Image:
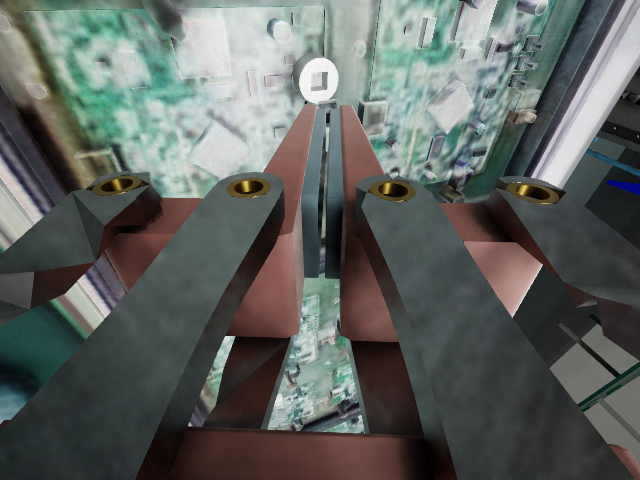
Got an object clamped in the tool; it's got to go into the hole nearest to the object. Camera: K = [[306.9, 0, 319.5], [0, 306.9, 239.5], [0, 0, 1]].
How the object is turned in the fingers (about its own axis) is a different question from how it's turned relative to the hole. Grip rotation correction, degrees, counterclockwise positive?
-8°
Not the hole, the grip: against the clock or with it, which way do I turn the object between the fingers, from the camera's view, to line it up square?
with
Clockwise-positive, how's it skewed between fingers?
-8°
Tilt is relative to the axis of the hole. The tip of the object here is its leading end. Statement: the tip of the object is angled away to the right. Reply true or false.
true
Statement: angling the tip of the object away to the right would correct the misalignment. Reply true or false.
false
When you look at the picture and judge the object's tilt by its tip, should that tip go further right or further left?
The tip should go further left.
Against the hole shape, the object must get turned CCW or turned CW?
CW
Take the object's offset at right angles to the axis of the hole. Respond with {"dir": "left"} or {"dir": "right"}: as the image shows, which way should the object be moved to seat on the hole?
{"dir": "right"}
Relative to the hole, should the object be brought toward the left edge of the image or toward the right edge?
It should be brought toward the right edge.
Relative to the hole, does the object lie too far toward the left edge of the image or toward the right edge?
It lies too far toward the left edge.
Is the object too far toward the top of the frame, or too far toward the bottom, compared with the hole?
Too far toward the bottom
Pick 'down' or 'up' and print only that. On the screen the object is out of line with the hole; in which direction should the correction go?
up
